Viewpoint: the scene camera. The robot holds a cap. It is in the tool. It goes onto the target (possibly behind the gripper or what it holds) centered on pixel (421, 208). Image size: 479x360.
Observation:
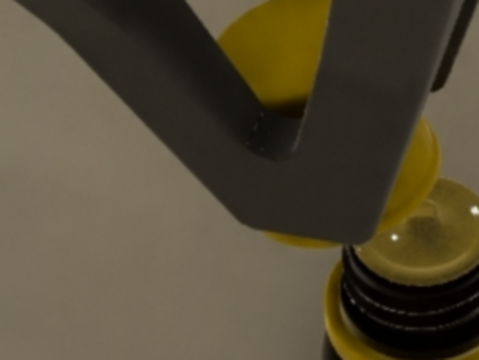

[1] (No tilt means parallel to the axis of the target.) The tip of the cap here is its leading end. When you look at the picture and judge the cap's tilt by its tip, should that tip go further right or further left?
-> The tip should go further left.
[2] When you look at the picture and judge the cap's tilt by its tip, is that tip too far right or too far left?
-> The tip is too far right.
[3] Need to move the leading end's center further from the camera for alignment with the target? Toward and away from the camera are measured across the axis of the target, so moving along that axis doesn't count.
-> no
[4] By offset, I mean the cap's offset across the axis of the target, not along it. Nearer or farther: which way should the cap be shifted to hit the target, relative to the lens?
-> Nearer
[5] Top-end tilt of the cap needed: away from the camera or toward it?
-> The top end needs tilting 6° toward the camera.
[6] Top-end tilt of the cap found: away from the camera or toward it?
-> The top end is tilted 6° away from the camera.
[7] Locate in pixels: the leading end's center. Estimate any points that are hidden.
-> (343, 177)
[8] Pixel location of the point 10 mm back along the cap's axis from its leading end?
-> (317, 109)
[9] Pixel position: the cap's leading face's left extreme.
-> (245, 199)
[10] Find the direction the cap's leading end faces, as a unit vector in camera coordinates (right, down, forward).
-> [0.18, 0.70, 0.69]
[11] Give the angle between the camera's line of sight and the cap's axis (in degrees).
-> 50
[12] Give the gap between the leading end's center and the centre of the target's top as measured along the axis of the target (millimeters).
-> 4
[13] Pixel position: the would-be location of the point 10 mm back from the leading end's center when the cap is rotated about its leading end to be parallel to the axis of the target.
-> (338, 113)
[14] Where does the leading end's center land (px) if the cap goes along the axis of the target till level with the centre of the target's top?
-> (345, 203)
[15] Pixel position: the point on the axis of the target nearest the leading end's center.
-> (420, 183)
